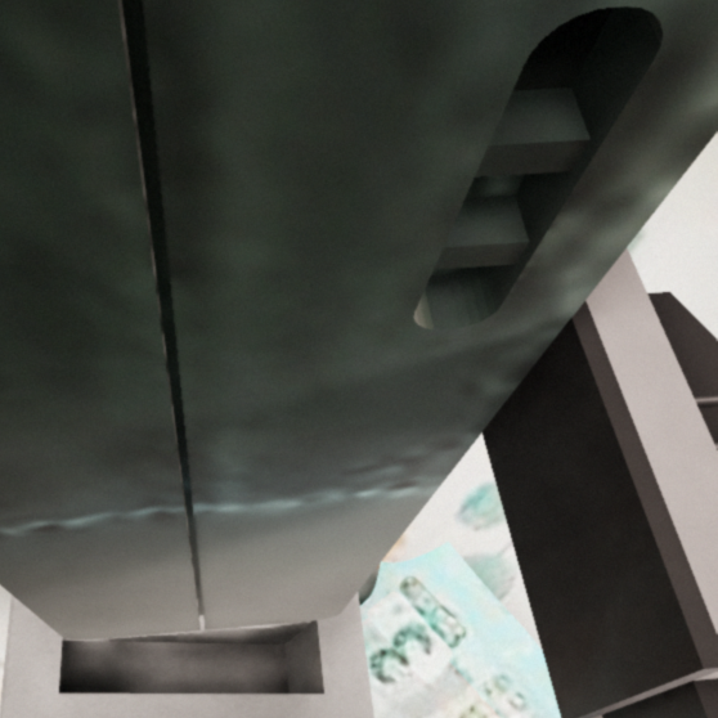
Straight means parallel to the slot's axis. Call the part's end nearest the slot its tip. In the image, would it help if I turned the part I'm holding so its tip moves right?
No
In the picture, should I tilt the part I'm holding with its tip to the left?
Yes
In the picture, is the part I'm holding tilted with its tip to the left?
No
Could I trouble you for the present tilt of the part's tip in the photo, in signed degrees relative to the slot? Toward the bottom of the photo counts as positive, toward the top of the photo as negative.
-5.9°
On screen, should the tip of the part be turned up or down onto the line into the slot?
down
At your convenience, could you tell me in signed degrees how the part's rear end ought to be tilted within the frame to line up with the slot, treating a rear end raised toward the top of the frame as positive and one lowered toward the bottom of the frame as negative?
+5.9°
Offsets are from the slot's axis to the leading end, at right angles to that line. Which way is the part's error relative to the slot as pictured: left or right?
Left
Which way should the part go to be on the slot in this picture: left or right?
right
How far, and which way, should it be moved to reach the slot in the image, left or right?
2.7 mm right
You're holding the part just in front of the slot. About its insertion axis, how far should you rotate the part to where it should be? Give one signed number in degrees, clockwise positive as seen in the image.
+3.1°
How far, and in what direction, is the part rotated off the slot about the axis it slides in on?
3.1 degrees counterclockwise
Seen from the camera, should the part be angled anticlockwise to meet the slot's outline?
No
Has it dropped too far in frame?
No
